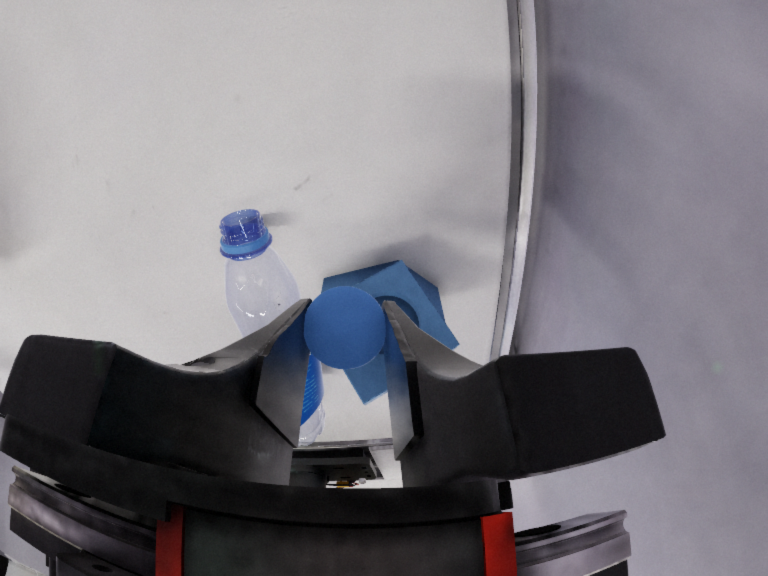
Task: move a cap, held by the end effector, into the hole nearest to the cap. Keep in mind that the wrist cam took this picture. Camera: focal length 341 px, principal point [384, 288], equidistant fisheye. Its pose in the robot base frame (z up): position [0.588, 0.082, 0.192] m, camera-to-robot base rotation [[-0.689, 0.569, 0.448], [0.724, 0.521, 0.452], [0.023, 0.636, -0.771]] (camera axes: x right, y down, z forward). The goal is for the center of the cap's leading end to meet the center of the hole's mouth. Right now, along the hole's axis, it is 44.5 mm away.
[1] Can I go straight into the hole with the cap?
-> No. Tilt the cap's tail end 11 deg toward the top of the picture, pivoting on its leading end. Move the cap 0.018 m to the right and 0.016 m toward the top of the picture. Then push it straight in.
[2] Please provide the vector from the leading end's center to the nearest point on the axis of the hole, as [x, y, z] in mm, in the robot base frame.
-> [-18.0, 8.0, -13.7]
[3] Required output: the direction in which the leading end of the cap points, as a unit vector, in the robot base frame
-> [0.56, 0.53, -0.64]
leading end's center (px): [346, 329]
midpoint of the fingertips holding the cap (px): [346, 295]
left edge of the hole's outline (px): [354, 321]
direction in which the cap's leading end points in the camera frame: [-0.01, 0.19, 0.98]
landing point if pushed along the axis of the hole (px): [354, 350]
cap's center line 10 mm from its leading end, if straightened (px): [344, 322]
